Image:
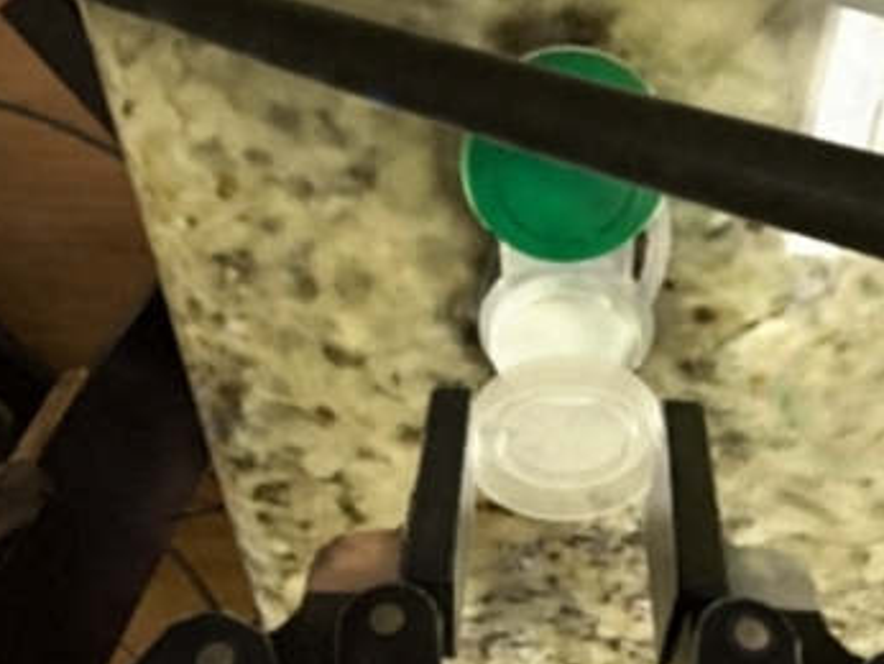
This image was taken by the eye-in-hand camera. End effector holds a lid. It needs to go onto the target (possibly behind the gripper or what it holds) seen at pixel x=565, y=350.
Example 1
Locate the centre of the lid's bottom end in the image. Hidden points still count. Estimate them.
(565, 426)
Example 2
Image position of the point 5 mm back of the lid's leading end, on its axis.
(564, 448)
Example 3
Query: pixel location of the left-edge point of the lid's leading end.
(469, 423)
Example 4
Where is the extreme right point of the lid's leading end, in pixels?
(662, 428)
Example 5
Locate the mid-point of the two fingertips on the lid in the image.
(563, 431)
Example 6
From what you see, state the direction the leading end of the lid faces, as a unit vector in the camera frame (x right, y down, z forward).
[0.04, -0.72, 0.70]
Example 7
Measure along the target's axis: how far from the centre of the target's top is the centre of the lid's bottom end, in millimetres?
19.3 mm
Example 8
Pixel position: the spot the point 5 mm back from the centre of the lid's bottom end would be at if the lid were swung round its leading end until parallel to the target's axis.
(565, 445)
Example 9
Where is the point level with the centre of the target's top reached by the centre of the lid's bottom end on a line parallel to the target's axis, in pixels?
(567, 358)
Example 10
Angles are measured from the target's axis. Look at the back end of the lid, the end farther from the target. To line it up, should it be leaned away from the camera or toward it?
Toward it
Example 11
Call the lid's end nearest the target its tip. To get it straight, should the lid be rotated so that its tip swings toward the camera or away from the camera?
Away from the camera
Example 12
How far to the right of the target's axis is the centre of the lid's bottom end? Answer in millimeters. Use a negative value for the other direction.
0.4
